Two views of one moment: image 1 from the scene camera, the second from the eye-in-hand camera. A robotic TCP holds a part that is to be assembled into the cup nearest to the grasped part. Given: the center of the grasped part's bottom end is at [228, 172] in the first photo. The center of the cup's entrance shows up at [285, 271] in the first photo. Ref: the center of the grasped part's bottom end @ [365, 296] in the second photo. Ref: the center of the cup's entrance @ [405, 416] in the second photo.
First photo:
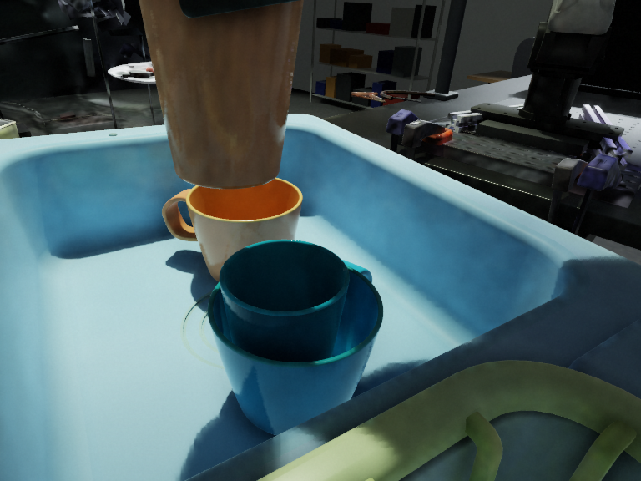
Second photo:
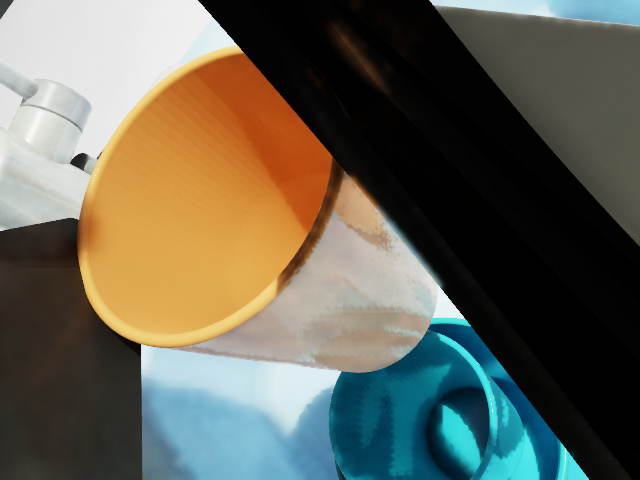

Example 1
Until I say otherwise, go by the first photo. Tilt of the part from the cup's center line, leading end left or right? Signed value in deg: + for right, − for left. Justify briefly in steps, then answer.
Leading end at [228, 172]
30 mm back along its center line: [225, 63]
If it were straight, that would be at [221, 64]
The difference has a component of 3.2 px right
At about 3.87 px/mm, that's 3.2 / 3.87 = 0.8 mm
Its rear end leans asin(0.8 / 30) = 2° that way, so its leading end points left
So: -2

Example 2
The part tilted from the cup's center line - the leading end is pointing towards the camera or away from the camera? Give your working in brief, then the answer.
If it were straight, the part would be seen about 69° from end-on
It's seen about 71° from end-on
Its rear end leans 71 - 69 = 2° away from the camera, so its leading end points towards the camera
So: towards

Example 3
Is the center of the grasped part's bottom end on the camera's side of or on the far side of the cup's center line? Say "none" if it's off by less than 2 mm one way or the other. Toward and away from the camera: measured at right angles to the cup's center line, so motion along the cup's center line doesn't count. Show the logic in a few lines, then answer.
The first photo: leading end at [228, 172], cup at [285, 271]
The second photo: leading end at [365, 296], cup at [405, 416]
Let g be the gap along the axis, d the offset away from the first photo's camera, and s the offset to the right in the first photo
s ≈ -16.5 mm
In the first photo it looks 29.6 mm out along the axis: 0.82 g + 0.56 d + 0.04 s = 29.6
In the second photo it looks 12.8 mm out along the axis: 0.39 g - 0.71 d - 0.59 s = 12.8
Solving: g = 29.0 mm, d = 11.6 mm
So: far side

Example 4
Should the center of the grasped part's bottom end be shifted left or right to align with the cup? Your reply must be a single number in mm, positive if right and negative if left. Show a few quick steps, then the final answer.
Leading end at [228, 172], cup at [285, 271]
Gap along the axis ≈ 28.9 mm
Pushed straight in, it lands at [233, 253]
Its miss has a component of 51.1 px left
Scale that way ≈ 3.1 px/mm
Offset = 51.1 / 3.1 = 16.5 mm
So: 16.5
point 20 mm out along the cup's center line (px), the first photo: [285, 215]
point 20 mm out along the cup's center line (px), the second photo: [367, 405]
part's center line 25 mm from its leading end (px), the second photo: [303, 254]
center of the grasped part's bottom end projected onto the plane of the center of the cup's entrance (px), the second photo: [418, 329]
